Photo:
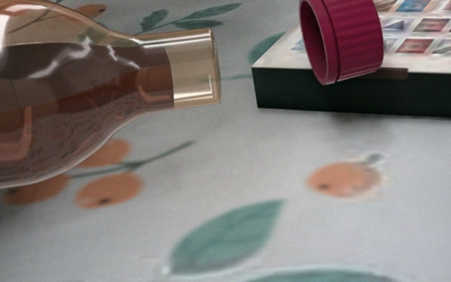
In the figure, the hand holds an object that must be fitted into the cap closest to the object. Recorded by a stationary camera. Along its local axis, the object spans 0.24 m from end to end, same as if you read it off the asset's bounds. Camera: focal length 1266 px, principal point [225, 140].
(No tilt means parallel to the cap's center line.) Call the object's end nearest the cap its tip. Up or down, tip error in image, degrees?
Down 7°
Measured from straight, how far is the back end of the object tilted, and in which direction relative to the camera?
2°, away from the camera
